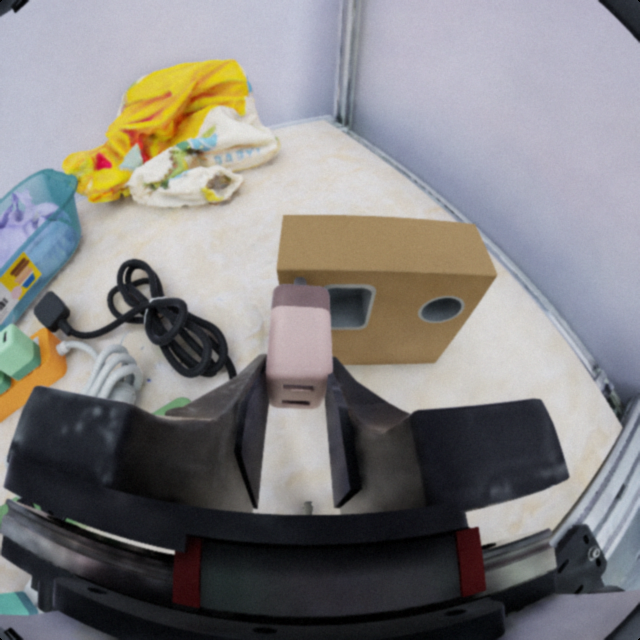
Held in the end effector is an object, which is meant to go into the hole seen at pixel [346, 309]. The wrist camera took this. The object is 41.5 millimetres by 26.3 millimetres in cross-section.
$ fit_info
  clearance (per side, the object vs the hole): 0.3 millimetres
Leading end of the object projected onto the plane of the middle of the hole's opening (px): (299,282)
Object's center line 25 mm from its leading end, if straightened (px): (297,325)

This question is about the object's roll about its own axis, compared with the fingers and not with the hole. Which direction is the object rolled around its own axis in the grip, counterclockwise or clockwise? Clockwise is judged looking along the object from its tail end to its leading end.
Clockwise
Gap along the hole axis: 0.19 cm
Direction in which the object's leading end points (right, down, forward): [-0.02, -0.82, 0.57]

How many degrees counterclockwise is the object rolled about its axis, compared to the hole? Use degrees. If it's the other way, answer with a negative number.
-7

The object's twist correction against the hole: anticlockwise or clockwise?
The twist correction is anticlockwise.

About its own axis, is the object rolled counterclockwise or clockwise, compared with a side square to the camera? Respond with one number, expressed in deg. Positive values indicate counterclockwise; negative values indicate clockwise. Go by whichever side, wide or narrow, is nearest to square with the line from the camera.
-3
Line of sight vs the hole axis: 56°

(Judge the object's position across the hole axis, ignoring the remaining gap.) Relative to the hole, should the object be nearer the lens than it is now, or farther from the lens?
Farther

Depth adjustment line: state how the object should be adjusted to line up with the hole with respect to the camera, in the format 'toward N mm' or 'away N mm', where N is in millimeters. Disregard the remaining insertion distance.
away 26.1 mm

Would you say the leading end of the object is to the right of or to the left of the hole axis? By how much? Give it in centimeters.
2.65 cm left
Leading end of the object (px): (299,285)
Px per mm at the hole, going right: 1.6
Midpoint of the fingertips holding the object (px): (297,351)
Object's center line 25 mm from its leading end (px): (298,324)

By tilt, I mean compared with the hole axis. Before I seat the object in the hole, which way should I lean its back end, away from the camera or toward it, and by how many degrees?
Away from the camera, by 3 degrees.

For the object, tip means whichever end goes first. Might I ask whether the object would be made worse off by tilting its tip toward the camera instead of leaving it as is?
No
